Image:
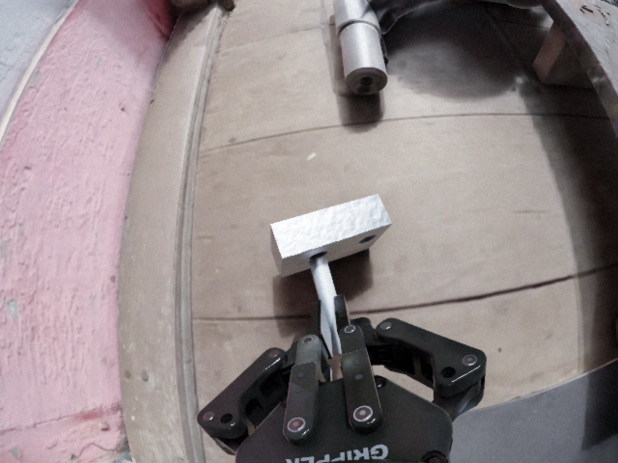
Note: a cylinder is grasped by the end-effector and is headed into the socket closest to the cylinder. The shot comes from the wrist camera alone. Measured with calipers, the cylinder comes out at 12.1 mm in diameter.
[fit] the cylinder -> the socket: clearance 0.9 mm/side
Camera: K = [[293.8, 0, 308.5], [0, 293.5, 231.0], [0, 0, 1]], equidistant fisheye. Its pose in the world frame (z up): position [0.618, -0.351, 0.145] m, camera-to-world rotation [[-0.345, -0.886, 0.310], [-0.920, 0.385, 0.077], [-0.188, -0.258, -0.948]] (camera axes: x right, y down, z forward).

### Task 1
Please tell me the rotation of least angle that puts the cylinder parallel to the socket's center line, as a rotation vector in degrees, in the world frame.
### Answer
[0, 1, 6]
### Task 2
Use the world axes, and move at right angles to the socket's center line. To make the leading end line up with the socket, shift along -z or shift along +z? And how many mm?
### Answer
Unclear from this view: somewhere between 4.0 mm -z and 8.0 mm +z. I'd look again from closer, or from another side.
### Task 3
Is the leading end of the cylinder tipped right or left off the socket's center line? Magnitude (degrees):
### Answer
right, 6 degrees
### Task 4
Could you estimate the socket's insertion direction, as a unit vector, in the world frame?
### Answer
[1.00, 0.00, 0.00]
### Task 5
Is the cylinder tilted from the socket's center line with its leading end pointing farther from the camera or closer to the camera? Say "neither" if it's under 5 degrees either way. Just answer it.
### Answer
neither
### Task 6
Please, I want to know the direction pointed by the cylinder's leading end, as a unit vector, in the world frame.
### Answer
[0.99, -0.10, 0.02]
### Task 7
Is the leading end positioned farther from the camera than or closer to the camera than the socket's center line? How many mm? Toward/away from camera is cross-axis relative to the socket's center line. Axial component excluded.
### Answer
Can't tell exactly from this view: somewhere between 10.0 mm closer and 3.0 mm farther. A closer look or another angle would help.
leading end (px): (317, 259)
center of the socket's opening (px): (318, 255)
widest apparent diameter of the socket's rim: 20 px
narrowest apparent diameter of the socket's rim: 5 px
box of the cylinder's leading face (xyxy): [308, 256, 325, 261]
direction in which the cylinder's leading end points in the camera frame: [-0.25, -0.93, 0.28]
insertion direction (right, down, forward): [-0.35, -0.89, 0.31]
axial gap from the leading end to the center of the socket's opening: 2.1 mm
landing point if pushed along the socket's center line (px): (316, 256)
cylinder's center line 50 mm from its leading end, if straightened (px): (343, 327)
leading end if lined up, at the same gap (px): (319, 258)
